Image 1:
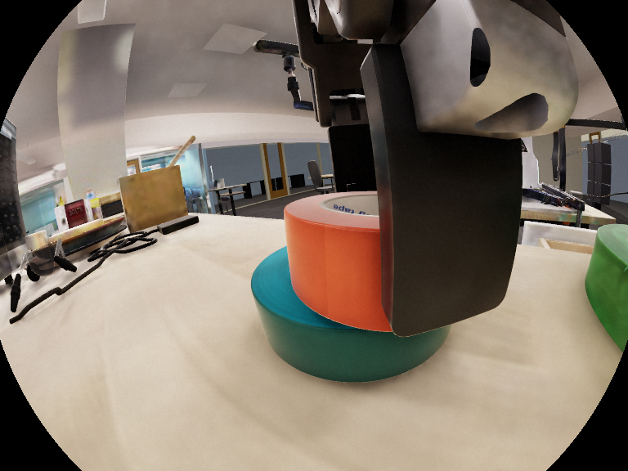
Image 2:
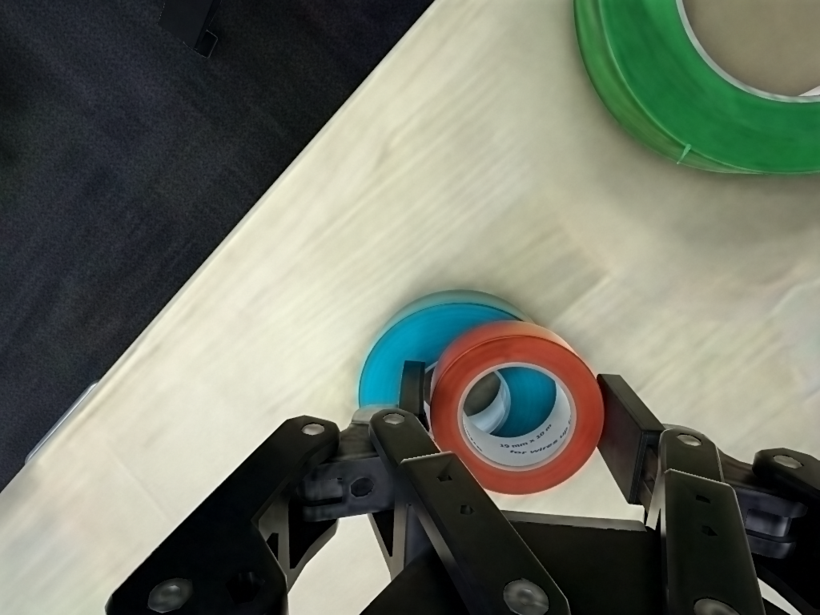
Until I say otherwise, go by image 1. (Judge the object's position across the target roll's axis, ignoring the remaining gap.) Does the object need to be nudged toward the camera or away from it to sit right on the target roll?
Away from it
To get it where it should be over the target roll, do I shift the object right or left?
left
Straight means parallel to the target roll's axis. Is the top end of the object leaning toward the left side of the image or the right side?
Right side
